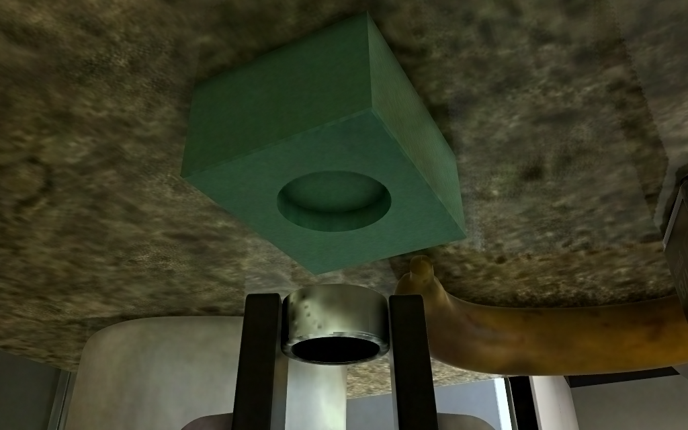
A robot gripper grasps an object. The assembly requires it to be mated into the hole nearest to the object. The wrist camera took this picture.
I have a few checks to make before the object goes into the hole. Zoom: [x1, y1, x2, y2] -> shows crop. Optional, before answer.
[200, 70, 530, 400]
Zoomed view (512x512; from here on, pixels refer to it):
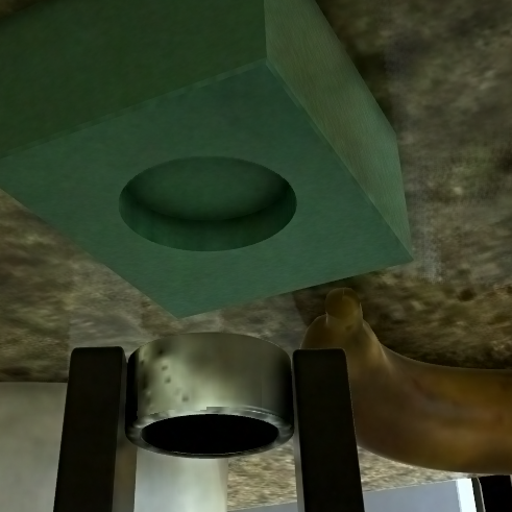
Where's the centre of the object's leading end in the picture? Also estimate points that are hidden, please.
(209, 362)
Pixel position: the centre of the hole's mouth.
(207, 207)
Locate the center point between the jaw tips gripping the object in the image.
(210, 377)
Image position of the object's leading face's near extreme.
(209, 330)
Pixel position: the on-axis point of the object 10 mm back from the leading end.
(209, 429)
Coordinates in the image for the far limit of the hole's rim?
(208, 251)
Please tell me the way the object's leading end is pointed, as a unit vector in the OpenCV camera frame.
[-0.01, -0.87, 0.50]
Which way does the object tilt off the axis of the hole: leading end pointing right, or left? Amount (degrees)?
right, 0.3°
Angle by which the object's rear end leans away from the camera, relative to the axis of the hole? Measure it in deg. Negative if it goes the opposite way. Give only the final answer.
1.2
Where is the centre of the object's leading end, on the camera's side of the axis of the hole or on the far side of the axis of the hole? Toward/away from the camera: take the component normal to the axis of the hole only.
camera's side
